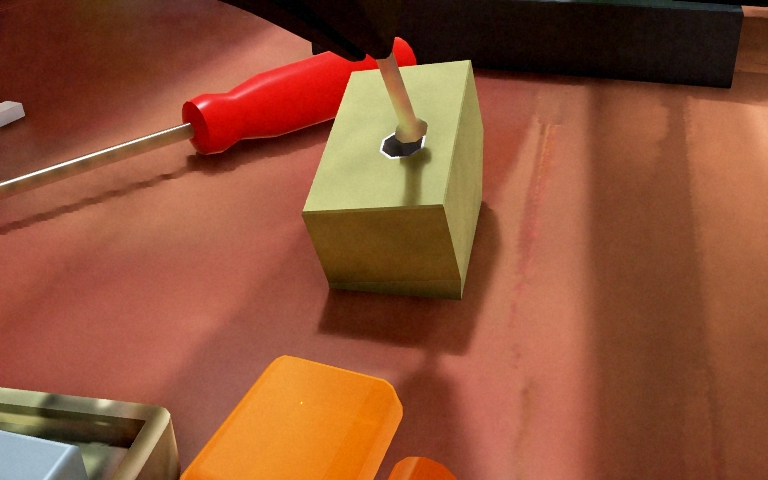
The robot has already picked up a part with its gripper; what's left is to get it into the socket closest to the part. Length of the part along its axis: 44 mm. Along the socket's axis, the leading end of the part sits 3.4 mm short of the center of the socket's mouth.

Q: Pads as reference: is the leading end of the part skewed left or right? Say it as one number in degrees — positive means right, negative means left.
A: 0.3
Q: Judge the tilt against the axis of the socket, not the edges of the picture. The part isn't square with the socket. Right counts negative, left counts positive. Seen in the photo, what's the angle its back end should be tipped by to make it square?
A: -4.4°
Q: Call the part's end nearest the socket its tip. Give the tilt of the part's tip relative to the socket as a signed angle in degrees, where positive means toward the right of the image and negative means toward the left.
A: +4.4°
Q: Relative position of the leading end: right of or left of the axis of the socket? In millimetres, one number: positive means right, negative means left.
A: 2.8
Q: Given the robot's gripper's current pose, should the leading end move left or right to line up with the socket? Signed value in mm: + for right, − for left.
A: -2.8
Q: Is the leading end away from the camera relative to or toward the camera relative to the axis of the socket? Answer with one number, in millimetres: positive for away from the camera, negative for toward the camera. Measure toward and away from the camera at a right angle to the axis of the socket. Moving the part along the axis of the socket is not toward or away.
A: -2.2
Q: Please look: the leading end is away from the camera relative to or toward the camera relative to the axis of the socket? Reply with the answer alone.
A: toward
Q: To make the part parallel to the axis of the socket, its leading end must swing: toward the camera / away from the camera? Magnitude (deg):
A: toward, 1.9°
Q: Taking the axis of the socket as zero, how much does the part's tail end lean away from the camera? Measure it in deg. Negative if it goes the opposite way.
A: -1.9
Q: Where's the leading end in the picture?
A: [412, 134]
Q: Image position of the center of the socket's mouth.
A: [402, 143]
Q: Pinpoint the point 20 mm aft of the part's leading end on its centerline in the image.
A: [387, 64]
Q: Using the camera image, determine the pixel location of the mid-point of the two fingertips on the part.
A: [376, 36]
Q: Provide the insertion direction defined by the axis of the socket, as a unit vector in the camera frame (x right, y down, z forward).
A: [0.22, 0.71, 0.67]
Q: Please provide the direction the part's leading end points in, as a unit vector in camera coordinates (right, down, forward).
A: [0.29, 0.67, 0.69]
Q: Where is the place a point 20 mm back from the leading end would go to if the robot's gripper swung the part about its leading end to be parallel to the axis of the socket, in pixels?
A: [393, 60]
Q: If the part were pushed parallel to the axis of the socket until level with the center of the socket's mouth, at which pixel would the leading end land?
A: [415, 146]
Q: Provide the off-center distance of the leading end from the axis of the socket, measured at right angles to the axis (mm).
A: 3.6 mm
